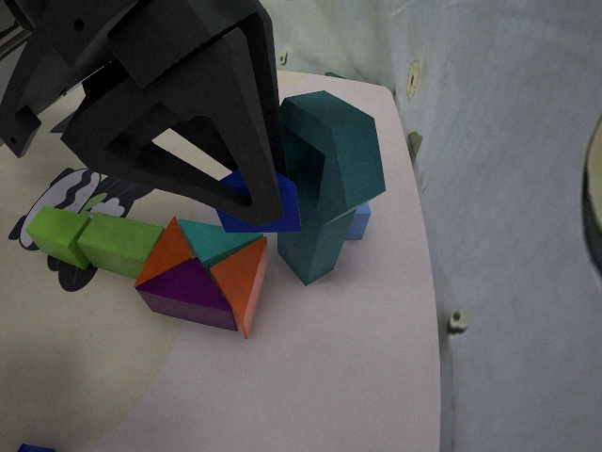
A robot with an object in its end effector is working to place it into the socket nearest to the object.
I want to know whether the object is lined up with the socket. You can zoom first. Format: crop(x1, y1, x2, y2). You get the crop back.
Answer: crop(170, 50, 390, 270)
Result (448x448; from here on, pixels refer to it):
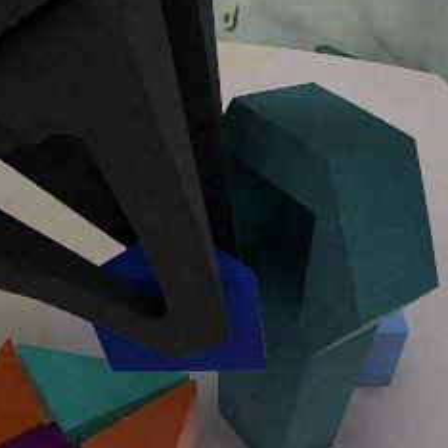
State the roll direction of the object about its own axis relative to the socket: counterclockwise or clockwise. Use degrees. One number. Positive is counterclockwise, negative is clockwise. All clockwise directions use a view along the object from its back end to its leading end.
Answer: 6
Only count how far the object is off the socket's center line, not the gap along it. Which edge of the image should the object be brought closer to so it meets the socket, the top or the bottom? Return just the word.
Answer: top
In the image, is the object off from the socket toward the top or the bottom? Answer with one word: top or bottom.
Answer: bottom
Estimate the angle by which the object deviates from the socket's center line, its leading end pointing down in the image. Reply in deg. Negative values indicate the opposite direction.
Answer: -9
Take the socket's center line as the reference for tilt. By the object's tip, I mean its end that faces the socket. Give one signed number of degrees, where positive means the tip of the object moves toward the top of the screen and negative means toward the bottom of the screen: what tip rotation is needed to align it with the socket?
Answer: -9
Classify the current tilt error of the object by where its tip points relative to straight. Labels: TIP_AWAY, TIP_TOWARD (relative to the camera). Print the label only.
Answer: TIP_TOWARD
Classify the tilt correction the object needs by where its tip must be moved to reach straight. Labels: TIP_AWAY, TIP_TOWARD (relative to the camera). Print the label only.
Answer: TIP_AWAY
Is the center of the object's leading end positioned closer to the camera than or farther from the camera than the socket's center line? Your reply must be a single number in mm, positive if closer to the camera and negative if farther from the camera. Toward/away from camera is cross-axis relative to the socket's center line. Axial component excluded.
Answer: -8.0
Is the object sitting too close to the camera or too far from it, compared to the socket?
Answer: Too far
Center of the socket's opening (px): (264,239)
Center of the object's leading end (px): (223,294)
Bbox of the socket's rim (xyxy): [225, 151, 315, 327]
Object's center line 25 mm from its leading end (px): (129,354)
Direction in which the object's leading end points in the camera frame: [0.75, -0.54, 0.39]
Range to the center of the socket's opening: 12.8 cm
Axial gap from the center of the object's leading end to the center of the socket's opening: 10.4 mm
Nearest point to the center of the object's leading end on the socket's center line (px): (224,254)
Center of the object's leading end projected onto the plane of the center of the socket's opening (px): (260,278)
